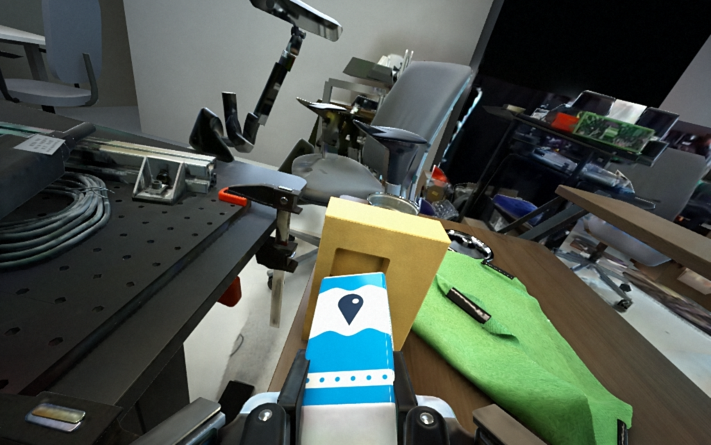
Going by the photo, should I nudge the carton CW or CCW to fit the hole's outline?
Nudge it 22° CW.
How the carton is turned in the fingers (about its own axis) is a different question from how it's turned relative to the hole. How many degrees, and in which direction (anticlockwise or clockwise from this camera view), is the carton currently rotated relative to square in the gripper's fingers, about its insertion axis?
10°, anticlockwise
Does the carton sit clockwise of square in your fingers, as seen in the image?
No
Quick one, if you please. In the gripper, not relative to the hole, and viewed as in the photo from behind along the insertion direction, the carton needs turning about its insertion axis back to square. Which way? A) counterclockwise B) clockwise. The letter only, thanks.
B
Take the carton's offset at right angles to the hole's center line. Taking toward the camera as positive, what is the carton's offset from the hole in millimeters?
1.6 mm
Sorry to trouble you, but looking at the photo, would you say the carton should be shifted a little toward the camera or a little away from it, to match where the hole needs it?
away
